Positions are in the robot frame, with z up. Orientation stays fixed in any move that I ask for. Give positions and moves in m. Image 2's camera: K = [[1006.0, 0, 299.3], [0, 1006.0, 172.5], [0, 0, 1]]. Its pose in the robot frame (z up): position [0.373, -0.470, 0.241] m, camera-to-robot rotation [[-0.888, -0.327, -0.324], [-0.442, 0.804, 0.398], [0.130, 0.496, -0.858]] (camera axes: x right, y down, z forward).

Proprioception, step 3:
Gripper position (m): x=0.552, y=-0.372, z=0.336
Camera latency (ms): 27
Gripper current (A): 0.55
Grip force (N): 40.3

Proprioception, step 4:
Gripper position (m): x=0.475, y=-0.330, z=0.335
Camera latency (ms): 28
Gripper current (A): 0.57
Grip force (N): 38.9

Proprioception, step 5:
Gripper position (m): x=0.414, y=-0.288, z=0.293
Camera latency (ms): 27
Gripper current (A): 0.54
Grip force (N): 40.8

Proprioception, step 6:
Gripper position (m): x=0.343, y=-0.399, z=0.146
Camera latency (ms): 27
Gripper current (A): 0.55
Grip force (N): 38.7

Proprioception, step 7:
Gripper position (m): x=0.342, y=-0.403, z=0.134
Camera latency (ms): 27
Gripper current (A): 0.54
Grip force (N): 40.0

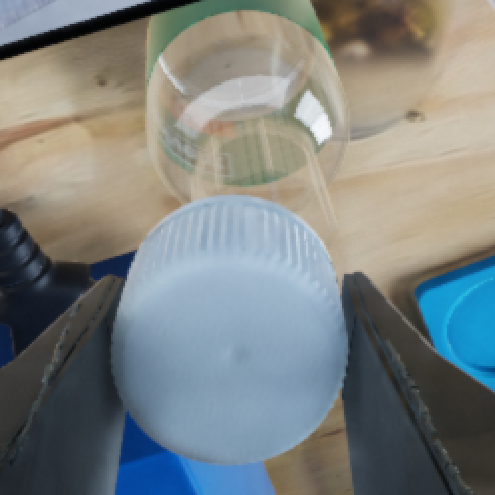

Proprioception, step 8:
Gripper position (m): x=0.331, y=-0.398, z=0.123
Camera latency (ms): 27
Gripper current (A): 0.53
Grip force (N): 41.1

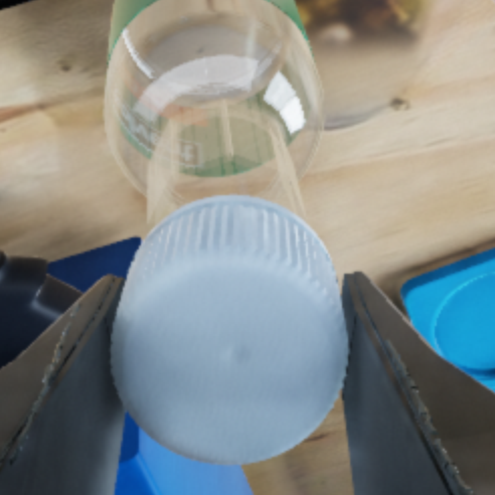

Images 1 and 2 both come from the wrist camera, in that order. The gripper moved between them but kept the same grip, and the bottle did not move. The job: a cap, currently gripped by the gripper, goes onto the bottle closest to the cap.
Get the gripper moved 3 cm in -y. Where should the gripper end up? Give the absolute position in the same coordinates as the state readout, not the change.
x=0.331, y=-0.428, z=0.123
